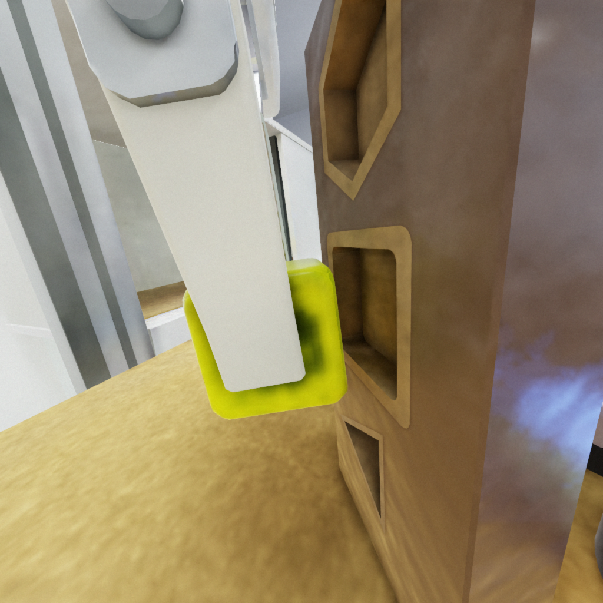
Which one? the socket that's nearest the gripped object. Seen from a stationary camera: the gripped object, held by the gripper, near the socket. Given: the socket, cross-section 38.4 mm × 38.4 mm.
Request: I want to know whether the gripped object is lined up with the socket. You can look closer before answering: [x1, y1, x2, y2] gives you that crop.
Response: [150, 170, 480, 500]
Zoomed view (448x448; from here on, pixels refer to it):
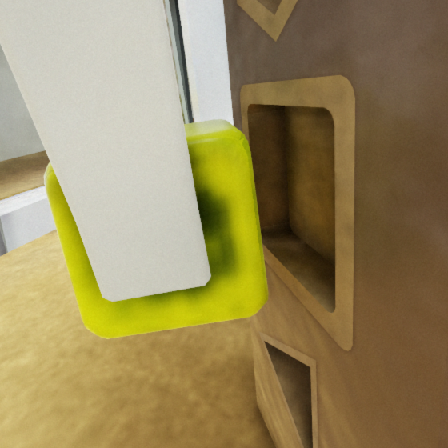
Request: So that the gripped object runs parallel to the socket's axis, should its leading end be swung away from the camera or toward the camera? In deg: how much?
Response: away, 12 degrees
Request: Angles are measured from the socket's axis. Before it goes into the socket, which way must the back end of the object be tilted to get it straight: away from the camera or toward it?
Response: The back end must be tilted 12° toward the camera.
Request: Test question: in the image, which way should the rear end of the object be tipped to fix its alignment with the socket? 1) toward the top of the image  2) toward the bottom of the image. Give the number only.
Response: 2
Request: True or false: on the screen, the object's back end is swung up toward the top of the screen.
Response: True
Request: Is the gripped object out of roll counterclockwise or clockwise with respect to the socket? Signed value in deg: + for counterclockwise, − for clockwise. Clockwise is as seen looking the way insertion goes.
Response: 1
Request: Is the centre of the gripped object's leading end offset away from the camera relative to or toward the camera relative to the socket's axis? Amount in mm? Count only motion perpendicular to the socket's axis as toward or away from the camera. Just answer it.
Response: 0 mm
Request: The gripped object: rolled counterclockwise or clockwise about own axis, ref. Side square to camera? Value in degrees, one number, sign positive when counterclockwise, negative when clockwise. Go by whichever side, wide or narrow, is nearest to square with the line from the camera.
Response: -19
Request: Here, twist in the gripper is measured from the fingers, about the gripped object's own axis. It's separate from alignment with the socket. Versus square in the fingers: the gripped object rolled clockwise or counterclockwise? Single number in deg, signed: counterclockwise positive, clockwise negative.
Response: 2
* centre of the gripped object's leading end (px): (247, 200)
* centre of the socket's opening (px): (283, 192)
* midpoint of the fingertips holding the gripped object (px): (165, 242)
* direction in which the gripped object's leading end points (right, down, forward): [0.99, -0.16, -0.01]
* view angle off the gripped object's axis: 84 degrees
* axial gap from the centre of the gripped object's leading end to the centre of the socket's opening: 8 mm
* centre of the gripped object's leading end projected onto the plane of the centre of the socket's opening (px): (282, 193)
